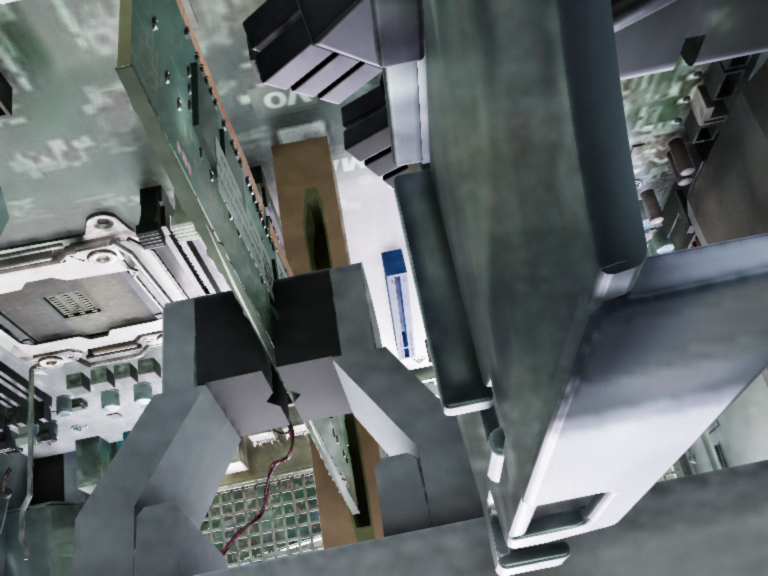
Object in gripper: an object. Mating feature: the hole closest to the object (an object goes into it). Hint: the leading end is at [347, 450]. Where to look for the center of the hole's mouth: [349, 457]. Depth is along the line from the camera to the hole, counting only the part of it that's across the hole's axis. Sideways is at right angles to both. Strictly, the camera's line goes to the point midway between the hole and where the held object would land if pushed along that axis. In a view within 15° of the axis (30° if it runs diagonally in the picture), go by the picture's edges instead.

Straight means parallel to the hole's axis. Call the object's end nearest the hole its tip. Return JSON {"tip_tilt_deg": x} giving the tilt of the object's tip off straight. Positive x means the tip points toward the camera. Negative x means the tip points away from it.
{"tip_tilt_deg": 8}

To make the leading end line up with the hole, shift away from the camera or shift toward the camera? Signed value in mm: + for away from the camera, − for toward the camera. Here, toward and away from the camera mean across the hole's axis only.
-0.4

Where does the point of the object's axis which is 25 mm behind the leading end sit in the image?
[327, 407]

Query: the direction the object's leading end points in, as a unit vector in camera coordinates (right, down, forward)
[0.13, 0.53, 0.84]

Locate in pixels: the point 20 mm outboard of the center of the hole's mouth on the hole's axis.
[339, 434]

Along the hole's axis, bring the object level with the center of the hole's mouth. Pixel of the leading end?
[349, 455]

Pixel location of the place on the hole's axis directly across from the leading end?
[347, 452]

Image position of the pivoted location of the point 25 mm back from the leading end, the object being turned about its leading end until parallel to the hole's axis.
[333, 420]
